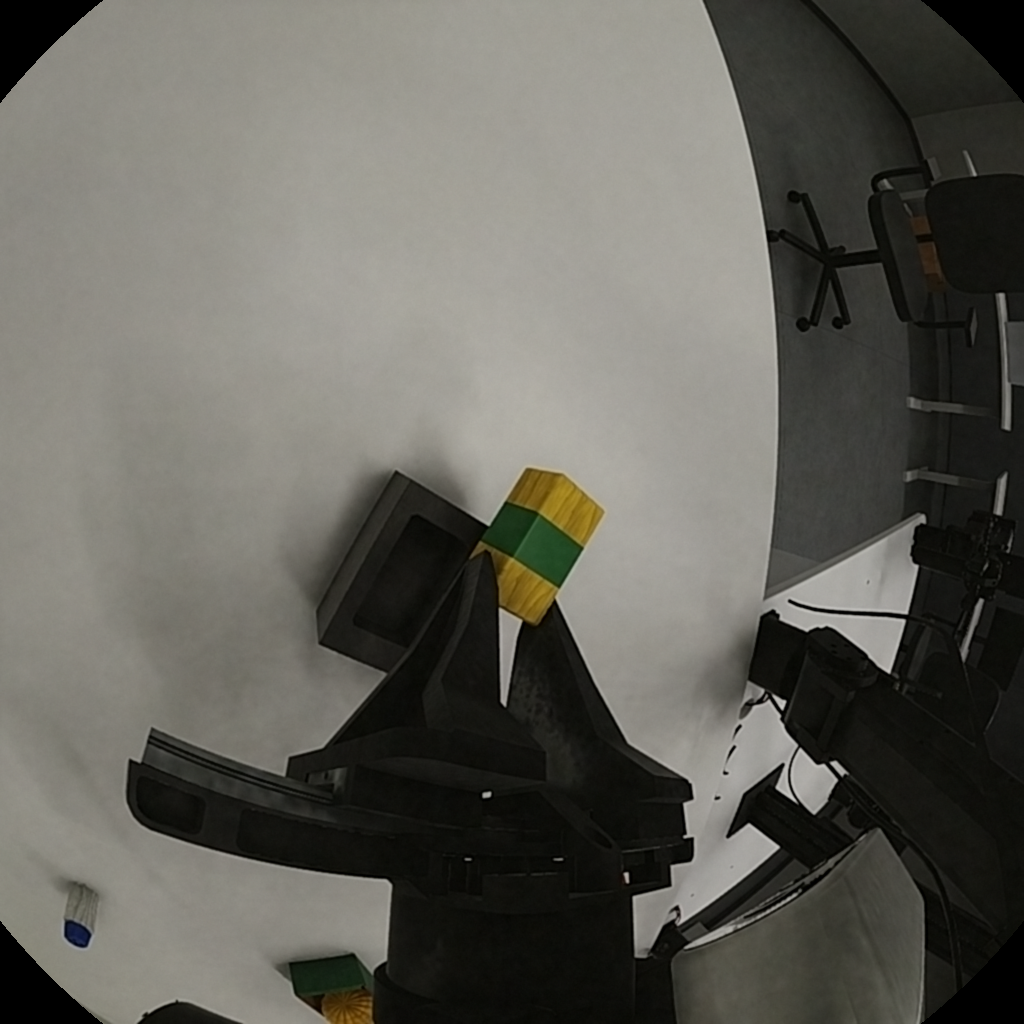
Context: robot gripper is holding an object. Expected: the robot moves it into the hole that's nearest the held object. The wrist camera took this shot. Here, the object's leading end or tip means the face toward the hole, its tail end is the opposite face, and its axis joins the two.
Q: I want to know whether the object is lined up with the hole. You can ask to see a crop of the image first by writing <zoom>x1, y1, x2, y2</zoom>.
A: <zoom>210, 320, 690, 800</zoom>
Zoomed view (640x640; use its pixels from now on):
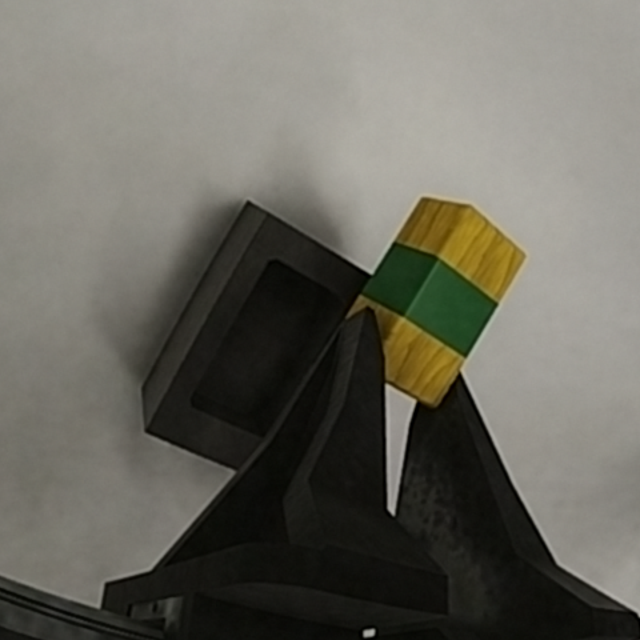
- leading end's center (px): (407, 290)
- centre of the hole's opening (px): (268, 352)
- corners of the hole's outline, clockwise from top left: (271, 255), (349, 300), (266, 440), (186, 404)
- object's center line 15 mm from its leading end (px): (438, 303)
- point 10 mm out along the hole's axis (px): (276, 365)
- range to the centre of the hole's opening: 16.5 cm
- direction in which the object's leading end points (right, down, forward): [-0.50, -0.18, 0.85]
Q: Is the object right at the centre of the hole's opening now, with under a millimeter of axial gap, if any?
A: no
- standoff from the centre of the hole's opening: 11.1 mm
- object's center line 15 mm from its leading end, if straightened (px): (433, 304)
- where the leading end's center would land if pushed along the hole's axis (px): (390, 280)
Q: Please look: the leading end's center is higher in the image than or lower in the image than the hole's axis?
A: higher
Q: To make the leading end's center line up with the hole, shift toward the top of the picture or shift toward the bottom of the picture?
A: down
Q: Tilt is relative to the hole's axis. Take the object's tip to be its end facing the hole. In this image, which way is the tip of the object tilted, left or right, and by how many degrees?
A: Left, 5 degrees
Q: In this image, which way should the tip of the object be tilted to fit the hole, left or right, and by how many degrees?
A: Right, 5 degrees
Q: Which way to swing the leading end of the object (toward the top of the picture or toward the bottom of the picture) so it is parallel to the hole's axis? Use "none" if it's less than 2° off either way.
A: none
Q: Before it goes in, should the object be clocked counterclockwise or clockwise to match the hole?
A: counterclockwise
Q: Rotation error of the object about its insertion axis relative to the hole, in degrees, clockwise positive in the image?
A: +3
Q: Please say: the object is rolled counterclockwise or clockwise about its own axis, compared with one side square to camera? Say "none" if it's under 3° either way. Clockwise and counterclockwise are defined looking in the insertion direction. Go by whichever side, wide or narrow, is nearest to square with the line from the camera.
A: clockwise
